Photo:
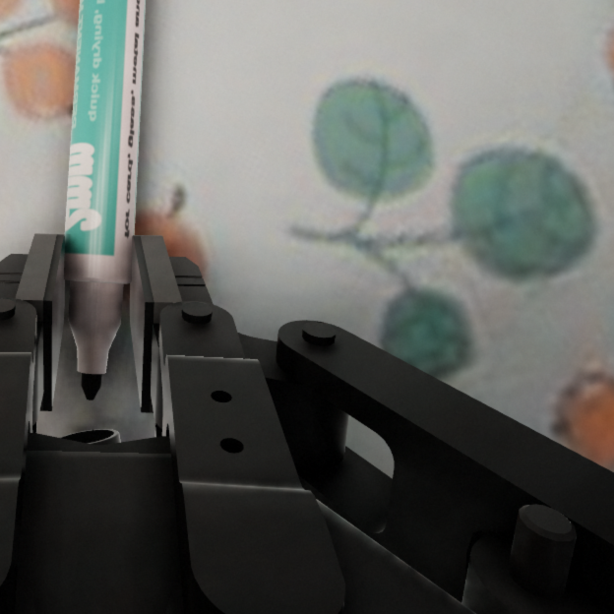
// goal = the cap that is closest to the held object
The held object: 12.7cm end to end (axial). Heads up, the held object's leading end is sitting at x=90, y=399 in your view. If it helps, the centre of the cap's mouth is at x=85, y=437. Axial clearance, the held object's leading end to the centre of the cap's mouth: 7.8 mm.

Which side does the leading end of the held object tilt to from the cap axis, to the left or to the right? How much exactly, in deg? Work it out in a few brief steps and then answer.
Leading end at x=90, y=399
50 mm back along its center line: x=102, y=178
If it were straight, that would be at x=58, y=181
The difference has a component of 43.6 px to the right
At about 4.21 px/mm, that's 43.6 / 4.21 = 10.4 mm
Its rear end leans asin(10.4 / 50) = 12° that way, so its leading end points to the left
=> left, 12°
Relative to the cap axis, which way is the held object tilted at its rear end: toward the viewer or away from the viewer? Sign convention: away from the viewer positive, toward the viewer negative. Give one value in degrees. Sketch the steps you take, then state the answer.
If it were straight, the held object would be seen about 81° from end-on
It's seen about 79° from end-on
Its rear end leans 81 - 79 = 2° toward the viewer, so its leading end points away from the viewer
=> -2
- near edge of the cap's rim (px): x=86, y=443
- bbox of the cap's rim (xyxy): [56, 429, 113, 445]
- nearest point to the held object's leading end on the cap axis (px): x=80, y=400
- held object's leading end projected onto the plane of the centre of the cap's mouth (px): x=95, y=435
